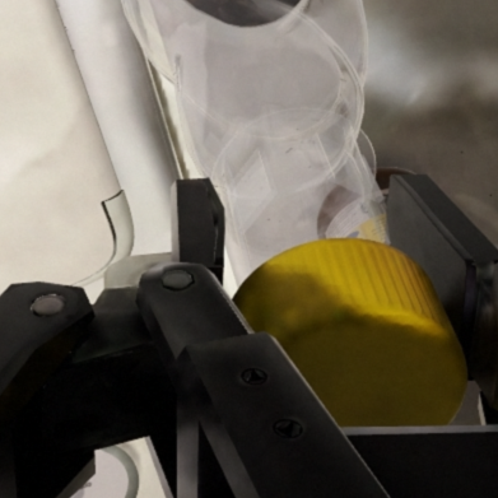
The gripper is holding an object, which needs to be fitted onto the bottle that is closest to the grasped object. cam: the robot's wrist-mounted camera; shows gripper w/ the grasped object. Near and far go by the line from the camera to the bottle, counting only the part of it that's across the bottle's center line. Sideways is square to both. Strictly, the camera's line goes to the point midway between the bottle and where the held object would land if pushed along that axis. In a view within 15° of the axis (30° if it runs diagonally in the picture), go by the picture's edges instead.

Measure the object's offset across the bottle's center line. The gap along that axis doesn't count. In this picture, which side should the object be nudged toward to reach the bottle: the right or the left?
It should be nudged toward the right.

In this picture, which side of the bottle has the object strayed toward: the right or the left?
It has strayed toward the left.

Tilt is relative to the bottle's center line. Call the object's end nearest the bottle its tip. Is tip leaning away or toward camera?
away

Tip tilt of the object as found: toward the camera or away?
As found, the tip is tilted 4° away from the camera.

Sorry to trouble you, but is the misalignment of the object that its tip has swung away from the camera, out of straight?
Yes
